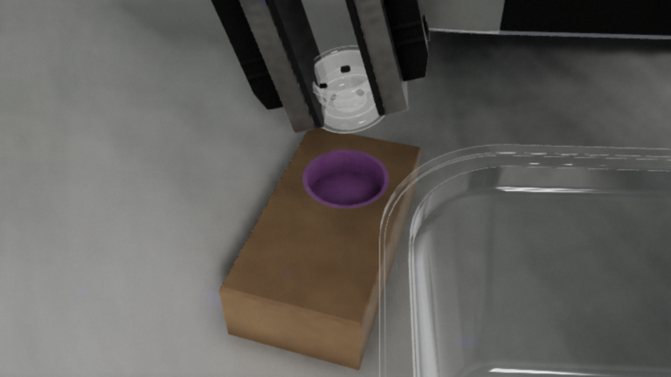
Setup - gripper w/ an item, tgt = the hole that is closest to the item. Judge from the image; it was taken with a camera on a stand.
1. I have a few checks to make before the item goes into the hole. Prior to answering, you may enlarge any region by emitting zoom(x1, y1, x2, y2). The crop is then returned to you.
zoom(240, 30, 480, 270)
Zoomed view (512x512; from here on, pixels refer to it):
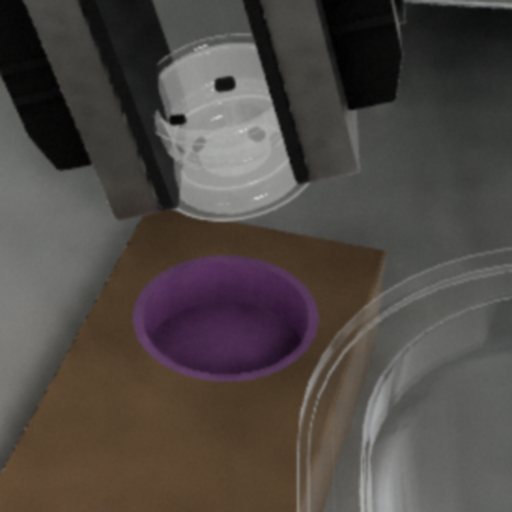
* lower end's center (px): x=239, y=168
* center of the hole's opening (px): x=225, y=315
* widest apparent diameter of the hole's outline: 166 px
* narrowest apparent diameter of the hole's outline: 112 px
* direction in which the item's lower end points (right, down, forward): [0.20, 0.67, 0.71]
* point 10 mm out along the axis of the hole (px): x=226, y=256
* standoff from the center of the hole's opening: 25.9 mm
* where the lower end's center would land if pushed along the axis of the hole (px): x=236, y=334
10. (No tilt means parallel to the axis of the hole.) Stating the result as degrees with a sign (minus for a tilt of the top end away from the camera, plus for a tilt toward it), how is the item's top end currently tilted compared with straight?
+3°
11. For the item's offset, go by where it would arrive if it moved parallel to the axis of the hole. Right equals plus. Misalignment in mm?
1.4 mm
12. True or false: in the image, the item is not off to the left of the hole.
True
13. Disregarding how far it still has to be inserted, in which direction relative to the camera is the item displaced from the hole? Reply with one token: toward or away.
toward
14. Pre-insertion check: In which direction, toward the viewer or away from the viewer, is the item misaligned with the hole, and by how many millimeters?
Toward the viewer, 3.5 mm
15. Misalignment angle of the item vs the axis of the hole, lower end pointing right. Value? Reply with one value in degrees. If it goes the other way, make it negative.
11
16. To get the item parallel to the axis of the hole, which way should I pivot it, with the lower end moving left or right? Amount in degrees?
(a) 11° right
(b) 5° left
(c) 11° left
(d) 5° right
c
